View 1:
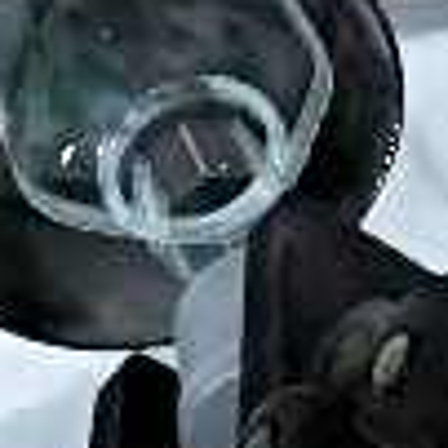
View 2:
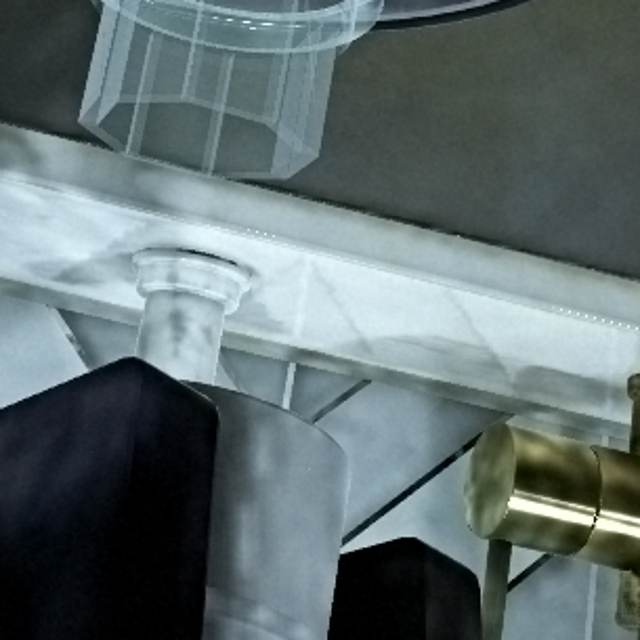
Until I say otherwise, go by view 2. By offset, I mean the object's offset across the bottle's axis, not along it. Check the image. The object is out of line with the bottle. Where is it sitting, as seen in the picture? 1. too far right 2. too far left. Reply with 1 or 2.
1
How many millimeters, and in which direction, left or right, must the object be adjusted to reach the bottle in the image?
3.3 mm, left
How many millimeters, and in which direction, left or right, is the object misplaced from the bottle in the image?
3.3 mm, right
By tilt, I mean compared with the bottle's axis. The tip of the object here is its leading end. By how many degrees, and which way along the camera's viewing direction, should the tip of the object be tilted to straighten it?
12° toward the camera
